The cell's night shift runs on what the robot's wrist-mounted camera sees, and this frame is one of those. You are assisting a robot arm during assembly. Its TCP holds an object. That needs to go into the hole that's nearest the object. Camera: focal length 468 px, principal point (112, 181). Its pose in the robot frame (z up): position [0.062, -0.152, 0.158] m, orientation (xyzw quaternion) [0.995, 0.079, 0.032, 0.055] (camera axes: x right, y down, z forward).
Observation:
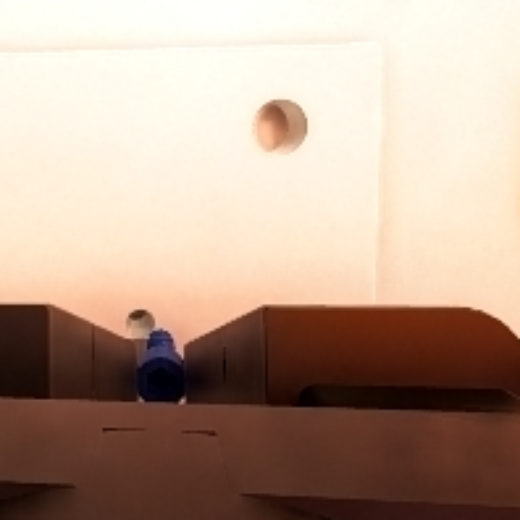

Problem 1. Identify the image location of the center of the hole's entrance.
(140, 324)
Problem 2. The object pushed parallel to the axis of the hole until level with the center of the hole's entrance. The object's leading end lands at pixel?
(159, 337)
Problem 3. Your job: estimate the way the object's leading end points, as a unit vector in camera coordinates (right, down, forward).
[0.10, 0.00, 1.00]
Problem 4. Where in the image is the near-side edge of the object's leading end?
(157, 329)
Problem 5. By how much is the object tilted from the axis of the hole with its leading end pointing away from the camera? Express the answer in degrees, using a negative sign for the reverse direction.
9
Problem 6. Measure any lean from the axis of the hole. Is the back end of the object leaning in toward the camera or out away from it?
toward
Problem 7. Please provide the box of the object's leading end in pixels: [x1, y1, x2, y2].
[147, 328, 174, 356]
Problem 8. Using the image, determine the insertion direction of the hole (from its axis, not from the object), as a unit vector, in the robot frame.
[0.00, 0.00, -1.00]
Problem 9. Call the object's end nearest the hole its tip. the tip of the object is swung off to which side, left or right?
right
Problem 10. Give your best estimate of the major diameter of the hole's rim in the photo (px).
29
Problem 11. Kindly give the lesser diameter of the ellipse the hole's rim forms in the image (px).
28
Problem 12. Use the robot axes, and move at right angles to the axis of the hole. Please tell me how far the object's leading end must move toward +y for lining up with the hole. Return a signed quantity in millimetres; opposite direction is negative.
3
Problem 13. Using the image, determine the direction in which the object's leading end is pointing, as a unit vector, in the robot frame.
[0.17, -0.09, -0.98]
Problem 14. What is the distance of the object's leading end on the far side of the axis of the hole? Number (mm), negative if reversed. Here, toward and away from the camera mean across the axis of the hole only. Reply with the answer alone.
6
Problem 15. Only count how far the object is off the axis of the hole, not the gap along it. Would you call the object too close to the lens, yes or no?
No
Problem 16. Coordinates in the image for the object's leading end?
(160, 342)
